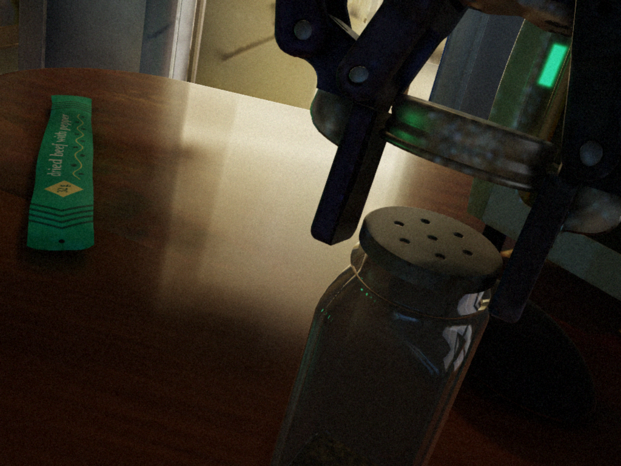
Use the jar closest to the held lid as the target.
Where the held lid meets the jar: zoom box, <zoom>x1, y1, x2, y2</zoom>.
<zoom>270, 10, 610, 350</zoom>
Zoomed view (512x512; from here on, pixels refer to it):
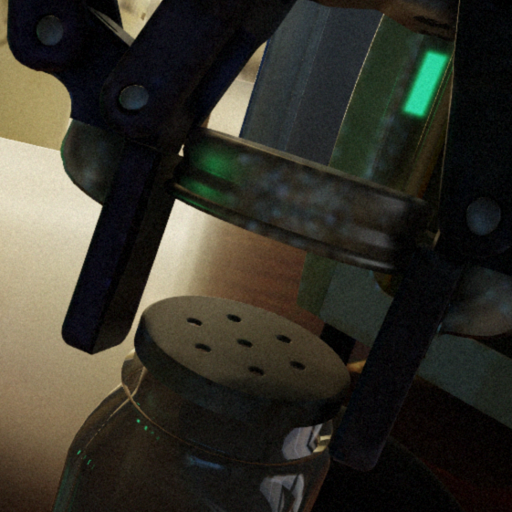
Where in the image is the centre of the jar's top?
[246, 342]
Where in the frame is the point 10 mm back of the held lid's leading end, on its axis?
[303, 174]
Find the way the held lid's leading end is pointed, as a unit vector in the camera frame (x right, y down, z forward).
[-0.30, 0.92, 0.26]
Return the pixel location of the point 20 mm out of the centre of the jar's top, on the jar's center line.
[278, 244]
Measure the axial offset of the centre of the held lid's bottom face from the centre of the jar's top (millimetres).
23.7 mm
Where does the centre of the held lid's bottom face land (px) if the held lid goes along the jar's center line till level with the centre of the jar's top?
[244, 347]
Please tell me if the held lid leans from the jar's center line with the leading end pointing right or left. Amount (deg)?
left, 3°
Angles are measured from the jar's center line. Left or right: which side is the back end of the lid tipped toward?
Right
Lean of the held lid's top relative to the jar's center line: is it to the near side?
no
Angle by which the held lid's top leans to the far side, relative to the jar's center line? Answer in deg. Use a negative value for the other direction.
11
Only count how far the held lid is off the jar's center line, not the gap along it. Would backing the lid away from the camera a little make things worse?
No
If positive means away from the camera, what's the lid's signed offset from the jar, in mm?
-2.5 mm
